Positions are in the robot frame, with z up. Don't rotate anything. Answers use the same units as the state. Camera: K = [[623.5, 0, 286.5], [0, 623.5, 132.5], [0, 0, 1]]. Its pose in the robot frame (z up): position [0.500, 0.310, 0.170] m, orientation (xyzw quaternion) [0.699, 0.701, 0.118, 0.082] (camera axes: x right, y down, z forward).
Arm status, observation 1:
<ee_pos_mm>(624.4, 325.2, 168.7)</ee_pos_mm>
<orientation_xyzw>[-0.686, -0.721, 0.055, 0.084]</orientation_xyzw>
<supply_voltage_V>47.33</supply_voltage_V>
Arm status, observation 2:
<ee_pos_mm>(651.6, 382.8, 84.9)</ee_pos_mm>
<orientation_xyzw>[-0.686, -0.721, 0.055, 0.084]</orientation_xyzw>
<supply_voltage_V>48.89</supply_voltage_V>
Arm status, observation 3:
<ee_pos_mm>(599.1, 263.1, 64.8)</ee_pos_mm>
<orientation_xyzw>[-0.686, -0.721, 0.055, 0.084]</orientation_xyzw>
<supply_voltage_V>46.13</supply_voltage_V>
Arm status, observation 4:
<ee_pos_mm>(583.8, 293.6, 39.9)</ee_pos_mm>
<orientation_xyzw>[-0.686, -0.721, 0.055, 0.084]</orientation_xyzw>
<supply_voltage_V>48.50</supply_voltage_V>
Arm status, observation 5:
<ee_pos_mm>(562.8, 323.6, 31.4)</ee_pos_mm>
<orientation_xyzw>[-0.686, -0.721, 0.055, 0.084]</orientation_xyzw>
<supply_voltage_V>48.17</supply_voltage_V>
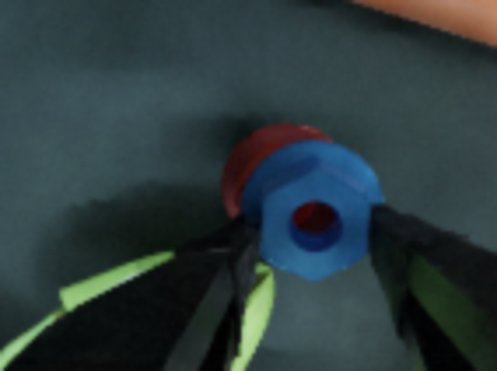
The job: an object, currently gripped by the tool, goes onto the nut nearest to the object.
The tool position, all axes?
(562.8, 323.6, 31.4)
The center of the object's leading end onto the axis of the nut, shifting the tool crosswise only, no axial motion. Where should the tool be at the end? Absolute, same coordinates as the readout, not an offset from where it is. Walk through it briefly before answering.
Now at (562.8, 323.6, 31.4)
Move by (-0.3, -5.8, 0.0)
x: 562.8 - 0.3 = 562.5
y: 323.6 - 5.8 = 317.8
z: 31.4 + 0.0 = 31.4
Answer: (562.5, 317.8, 31.4)
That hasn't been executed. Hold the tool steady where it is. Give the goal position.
(562.8, 323.6, 31.4)
